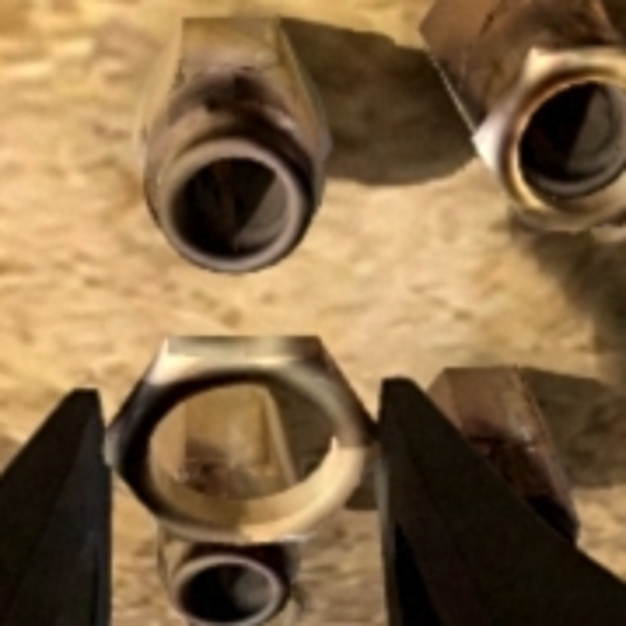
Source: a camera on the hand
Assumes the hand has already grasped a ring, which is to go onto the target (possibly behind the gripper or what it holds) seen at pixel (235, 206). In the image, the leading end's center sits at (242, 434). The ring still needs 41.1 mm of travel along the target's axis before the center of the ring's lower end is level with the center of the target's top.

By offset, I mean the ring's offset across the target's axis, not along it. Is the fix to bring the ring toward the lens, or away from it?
Toward the lens, 6 mm.
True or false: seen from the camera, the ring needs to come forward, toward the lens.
True
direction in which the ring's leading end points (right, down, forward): [-0.03, -0.50, 0.87]
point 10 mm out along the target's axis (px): (237, 242)
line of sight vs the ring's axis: 40.7°
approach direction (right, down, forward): [-0.04, -0.47, 0.88]
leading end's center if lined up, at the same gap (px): (246, 391)
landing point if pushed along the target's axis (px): (232, 242)
